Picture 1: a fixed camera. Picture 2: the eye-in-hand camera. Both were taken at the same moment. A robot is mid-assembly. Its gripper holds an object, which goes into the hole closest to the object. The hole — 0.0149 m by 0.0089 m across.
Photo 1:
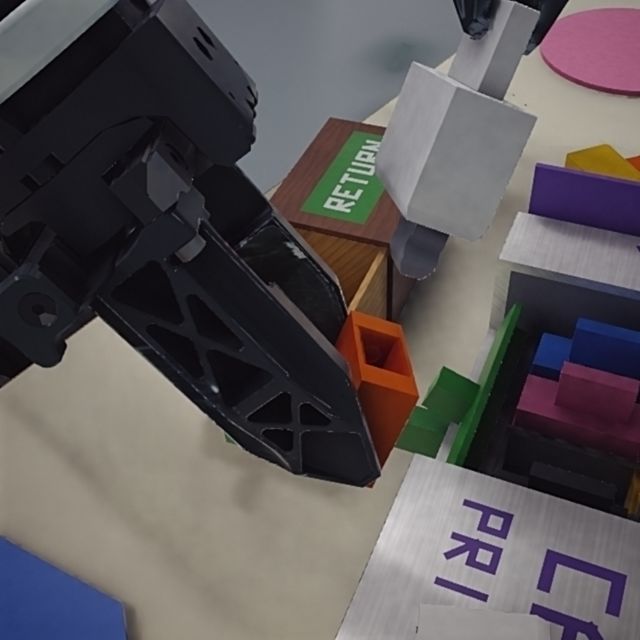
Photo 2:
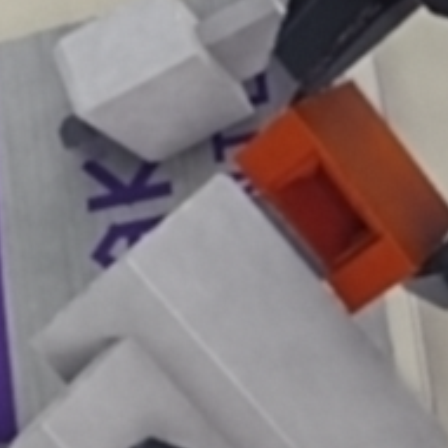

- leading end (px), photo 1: [405, 268]
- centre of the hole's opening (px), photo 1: [382, 351]
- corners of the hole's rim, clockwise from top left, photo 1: [359, 327], [397, 340], [407, 375], [366, 363]
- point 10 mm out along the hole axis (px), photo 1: [400, 316]
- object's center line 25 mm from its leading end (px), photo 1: [450, 164]
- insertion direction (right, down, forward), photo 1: [-0.37, 0.82, 0.43]
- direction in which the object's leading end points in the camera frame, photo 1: [-0.34, 0.88, 0.33]
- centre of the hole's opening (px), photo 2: [322, 212]
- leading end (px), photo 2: [282, 242]
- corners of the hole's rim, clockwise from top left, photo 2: [268, 189], [313, 152], [377, 235], [331, 269]
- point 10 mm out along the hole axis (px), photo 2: [297, 231]
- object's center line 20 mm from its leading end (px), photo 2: [229, 306]
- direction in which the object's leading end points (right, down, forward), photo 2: [0.39, -0.36, 0.85]
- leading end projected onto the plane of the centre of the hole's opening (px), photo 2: [338, 198]
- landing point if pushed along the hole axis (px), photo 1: [368, 346]
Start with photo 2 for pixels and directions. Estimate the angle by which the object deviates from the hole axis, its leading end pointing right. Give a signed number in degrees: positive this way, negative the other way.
-5
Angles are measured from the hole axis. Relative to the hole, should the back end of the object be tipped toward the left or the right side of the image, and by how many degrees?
Toward the left side, 5 degrees
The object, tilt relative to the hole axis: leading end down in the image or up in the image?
up
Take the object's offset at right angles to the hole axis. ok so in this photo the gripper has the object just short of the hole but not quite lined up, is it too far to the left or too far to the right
too far to the right
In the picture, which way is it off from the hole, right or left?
right
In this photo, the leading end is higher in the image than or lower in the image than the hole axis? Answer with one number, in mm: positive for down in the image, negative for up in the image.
-2.7
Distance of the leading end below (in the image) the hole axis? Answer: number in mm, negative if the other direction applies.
-2.7
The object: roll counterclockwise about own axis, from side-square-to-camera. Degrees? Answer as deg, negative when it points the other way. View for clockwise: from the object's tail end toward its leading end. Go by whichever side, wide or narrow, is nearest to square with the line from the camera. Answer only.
-11
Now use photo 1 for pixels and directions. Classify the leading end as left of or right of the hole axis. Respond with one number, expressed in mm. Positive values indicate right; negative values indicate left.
-3.5
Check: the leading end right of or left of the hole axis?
left
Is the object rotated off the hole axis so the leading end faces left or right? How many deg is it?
3° right
